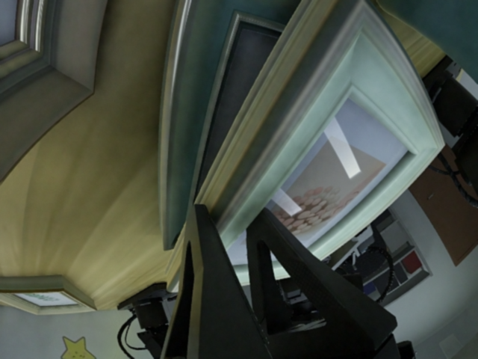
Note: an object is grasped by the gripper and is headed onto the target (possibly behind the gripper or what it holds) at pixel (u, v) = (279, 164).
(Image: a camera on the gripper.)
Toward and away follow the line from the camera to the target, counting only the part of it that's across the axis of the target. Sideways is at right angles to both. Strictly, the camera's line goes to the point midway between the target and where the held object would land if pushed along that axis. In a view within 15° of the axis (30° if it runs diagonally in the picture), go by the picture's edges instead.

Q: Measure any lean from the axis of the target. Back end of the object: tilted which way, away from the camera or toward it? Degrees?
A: Toward the camera, 11°
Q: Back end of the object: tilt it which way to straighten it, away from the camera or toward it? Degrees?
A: Away from the camera, 11°
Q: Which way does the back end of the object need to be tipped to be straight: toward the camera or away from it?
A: The back end needs to be tipped away from the camera.
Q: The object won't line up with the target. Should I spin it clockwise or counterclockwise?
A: Spin it 11° counterclockwise.
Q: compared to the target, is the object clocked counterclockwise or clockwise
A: clockwise
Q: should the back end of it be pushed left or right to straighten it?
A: right
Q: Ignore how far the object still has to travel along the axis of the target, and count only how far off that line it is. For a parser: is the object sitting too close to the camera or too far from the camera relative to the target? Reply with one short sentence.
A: It is too far from the camera.
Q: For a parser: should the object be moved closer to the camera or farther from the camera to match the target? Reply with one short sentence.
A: It should be moved closer to the camera.
